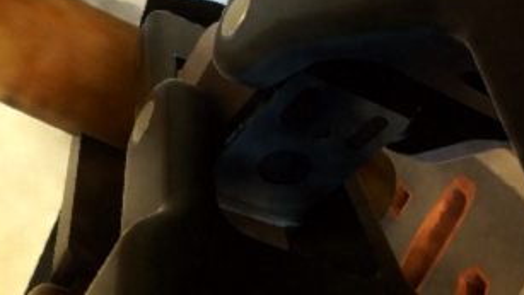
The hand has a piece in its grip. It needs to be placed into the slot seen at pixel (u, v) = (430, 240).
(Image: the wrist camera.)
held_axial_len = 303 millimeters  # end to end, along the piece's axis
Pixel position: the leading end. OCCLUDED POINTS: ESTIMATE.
(379, 206)
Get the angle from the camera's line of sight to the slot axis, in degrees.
52°
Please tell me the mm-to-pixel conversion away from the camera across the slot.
3.3
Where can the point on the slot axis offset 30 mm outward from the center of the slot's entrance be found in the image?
(307, 186)
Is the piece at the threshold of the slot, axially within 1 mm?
no
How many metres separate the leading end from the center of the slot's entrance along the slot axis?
0.0093 m
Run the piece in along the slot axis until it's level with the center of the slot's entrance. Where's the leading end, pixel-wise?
(414, 221)
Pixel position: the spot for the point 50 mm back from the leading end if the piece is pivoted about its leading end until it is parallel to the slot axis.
(166, 111)
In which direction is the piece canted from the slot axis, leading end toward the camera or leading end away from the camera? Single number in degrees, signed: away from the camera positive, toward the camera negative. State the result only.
0
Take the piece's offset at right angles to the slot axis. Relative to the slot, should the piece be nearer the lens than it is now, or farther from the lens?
Nearer
